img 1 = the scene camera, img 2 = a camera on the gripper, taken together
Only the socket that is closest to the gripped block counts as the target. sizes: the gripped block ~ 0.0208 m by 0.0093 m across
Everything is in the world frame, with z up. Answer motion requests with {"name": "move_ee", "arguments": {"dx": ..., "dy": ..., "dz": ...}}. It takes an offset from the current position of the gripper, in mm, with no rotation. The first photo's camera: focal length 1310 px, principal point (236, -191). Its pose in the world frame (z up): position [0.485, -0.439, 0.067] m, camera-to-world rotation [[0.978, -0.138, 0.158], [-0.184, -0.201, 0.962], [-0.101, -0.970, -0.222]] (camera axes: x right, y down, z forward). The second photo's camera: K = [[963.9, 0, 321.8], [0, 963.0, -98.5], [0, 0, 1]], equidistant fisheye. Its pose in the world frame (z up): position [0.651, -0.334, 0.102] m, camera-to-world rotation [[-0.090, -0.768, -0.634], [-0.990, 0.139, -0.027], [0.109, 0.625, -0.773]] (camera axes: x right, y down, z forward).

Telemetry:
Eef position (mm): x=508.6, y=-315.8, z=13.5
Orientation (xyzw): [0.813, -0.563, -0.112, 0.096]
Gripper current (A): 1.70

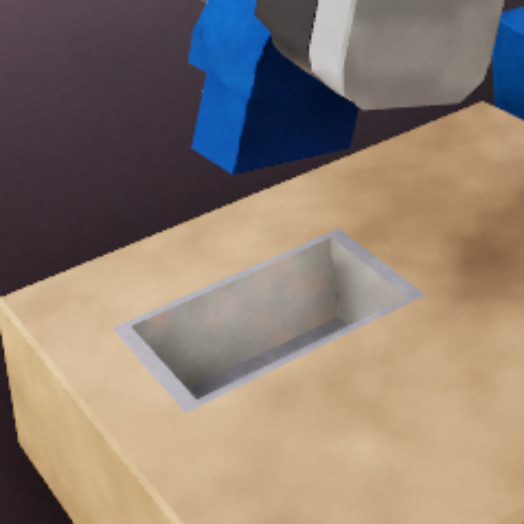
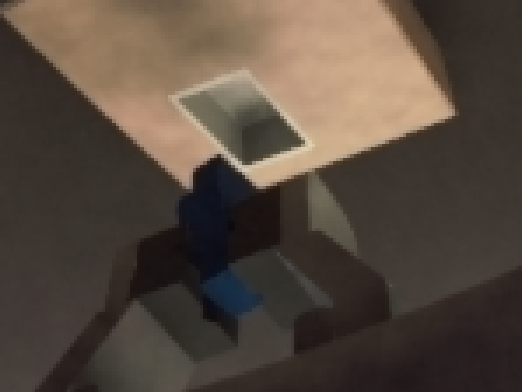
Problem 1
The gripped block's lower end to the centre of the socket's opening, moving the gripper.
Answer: {"name": "move_ee", "arguments": {"dx": -2.4, "dy": -1.6, "dz": -17.4}}
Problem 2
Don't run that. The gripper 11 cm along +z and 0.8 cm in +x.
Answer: {"name": "move_ee", "arguments": {"dx": 8.0, "dy": 0.0, "dz": 110.0}}
